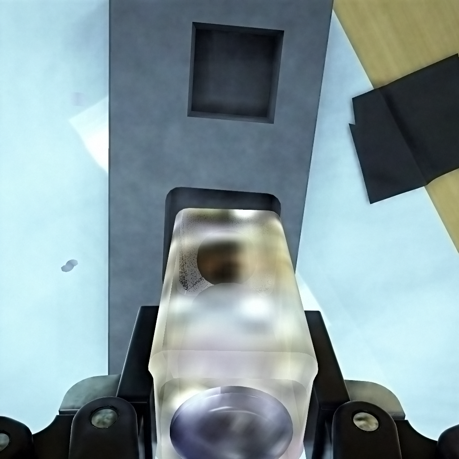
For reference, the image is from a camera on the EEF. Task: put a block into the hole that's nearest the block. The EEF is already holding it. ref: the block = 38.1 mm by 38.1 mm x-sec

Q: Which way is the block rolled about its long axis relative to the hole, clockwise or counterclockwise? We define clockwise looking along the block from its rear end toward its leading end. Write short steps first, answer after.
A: Across its leading end, its midline runs from (175, 252) to (277, 255)
Matched to the hole, that would run from (175, 250) to (276, 257)
So it's rolled about 3° counterclockwise
Answer: Counterclockwise
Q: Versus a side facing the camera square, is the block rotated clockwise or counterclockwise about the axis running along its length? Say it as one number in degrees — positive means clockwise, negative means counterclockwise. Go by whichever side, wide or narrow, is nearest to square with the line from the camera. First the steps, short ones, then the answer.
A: Across its leading end, its midline runs from (175, 252) to (277, 255)
Square to the camera, that would run from (175, 255) to (277, 252)
So it's rolled about 4° clockwise
Answer: +4
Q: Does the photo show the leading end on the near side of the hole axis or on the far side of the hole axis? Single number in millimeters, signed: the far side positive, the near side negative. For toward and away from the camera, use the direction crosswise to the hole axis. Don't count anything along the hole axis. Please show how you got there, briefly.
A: Leading end at (226, 253), hole at (220, 244)
Gap along the axis ≈ 4.8 mm
Pushed straight in, it lands at (226, 249)
Its miss has a component of 4.5 px to the far side
Scale that way ≈ 2.43 px/mm
Offset = 4.5 / 2.43 = 1.9 mm
Answer: +1.9
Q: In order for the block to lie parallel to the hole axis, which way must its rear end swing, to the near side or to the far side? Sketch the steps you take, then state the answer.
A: If it were straight, the block would be seen about 22° from end-on
It's seen about 31° from end-on
Its rear end leans 31 - 22 = 9° to the far side, so its leading end points to the near side
Answer: Near side
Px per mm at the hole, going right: 2.6
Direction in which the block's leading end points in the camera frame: [-0.02, -0.47, 0.88]
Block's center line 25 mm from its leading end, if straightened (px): (228, 282)
